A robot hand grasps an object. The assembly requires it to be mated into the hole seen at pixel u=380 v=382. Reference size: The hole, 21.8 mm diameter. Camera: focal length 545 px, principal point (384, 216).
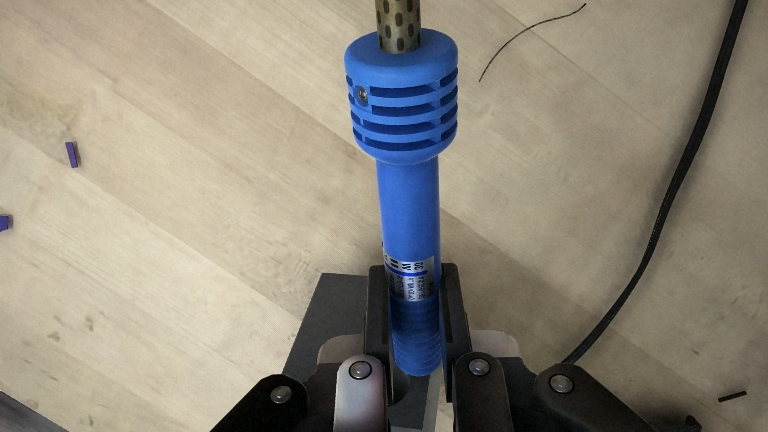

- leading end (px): (418, 356)
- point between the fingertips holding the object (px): (414, 287)
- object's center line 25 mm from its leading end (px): (415, 308)
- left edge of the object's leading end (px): (394, 358)
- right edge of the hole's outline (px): (409, 380)
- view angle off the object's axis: 37°
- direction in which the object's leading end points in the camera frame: [0.08, 0.78, 0.62]
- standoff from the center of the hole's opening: 16 mm
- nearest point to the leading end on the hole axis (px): (377, 354)
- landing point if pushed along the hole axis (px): (419, 384)
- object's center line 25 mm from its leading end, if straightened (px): (416, 306)

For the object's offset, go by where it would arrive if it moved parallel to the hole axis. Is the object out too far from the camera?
No

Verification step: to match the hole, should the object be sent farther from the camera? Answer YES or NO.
YES

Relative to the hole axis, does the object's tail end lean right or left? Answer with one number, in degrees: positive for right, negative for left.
-1

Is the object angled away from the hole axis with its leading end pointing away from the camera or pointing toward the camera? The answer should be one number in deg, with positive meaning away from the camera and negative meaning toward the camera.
2

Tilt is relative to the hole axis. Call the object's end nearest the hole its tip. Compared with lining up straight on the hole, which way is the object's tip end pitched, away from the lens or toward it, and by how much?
Away from the lens, 2°
